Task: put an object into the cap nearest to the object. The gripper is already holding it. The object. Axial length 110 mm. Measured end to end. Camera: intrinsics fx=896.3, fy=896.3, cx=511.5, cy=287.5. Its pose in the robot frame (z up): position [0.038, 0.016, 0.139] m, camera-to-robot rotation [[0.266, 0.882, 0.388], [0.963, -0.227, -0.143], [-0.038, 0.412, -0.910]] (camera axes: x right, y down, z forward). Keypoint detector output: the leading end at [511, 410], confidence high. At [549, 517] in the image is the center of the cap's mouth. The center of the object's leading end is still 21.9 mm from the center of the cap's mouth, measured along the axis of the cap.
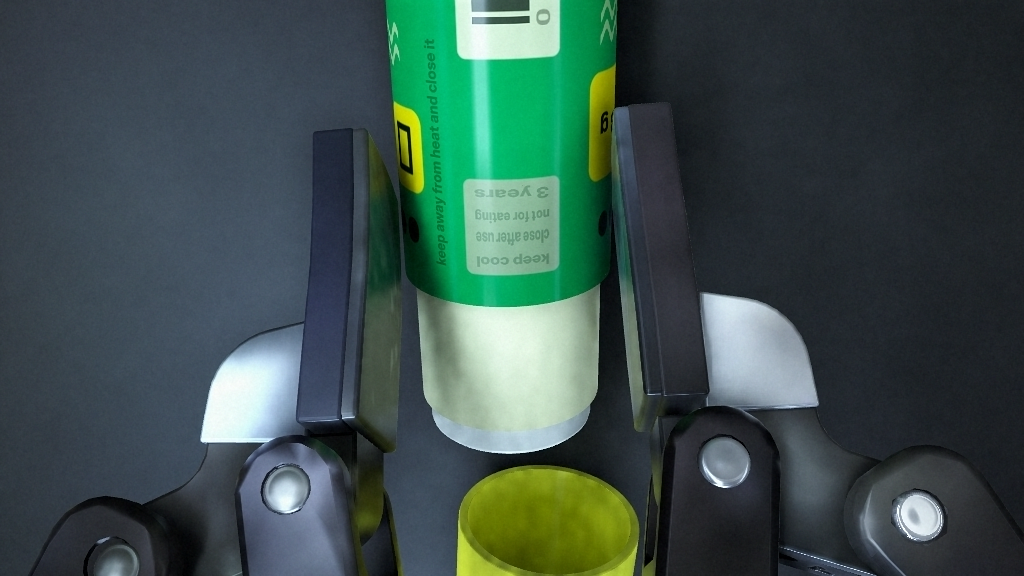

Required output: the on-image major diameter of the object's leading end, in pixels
157
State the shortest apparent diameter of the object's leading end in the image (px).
84
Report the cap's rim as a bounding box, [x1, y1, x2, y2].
[468, 469, 629, 574]
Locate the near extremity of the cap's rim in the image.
[546, 574]
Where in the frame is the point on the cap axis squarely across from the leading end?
[559, 406]
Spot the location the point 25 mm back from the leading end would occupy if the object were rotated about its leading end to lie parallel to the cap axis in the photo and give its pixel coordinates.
[521, 264]
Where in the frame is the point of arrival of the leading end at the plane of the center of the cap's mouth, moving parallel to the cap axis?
[503, 522]
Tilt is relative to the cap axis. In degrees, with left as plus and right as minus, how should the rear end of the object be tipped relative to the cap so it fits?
-5°
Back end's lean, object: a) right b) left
b
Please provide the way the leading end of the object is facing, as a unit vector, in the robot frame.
[0.97, -0.25, 0.01]
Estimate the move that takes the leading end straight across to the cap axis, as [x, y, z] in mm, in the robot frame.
[2.5, 7.2, -2.3]
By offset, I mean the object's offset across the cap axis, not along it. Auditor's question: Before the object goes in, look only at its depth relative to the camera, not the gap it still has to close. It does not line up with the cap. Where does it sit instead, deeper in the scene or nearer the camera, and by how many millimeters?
Nearer the camera, 3 mm
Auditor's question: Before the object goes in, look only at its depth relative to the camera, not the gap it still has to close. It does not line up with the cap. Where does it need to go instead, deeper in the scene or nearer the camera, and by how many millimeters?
Deeper in the scene, 3 mm
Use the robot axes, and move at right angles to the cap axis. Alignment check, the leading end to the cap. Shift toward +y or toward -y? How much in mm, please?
7 mm +y
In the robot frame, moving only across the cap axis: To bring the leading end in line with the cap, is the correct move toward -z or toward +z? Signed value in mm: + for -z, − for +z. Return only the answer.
2
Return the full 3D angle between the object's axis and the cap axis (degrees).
5
